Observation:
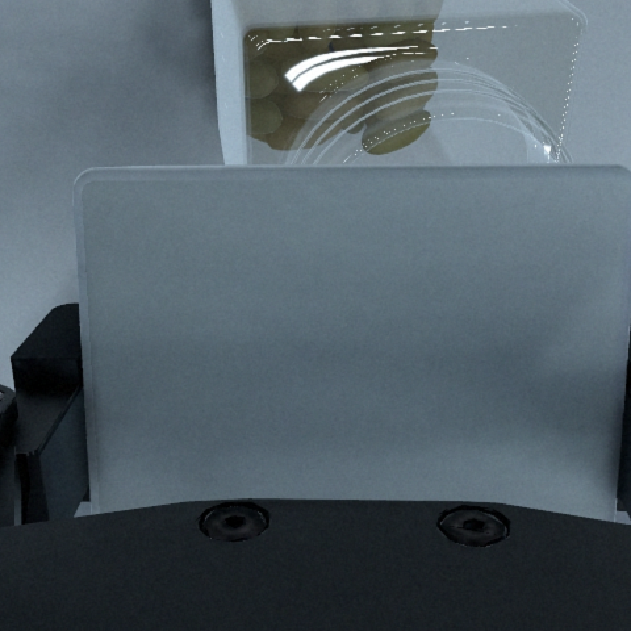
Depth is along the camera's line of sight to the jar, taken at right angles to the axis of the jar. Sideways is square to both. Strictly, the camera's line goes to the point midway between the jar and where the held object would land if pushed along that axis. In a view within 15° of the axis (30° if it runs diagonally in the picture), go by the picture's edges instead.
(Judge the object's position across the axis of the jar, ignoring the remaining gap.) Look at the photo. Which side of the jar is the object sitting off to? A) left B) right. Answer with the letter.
A

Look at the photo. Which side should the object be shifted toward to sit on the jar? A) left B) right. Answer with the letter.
B

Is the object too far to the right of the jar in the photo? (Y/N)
N

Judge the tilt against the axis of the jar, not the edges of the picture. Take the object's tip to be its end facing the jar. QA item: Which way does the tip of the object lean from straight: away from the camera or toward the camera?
The tip leans 26° away from the camera.

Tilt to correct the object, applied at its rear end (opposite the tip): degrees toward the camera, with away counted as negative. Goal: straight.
-26°
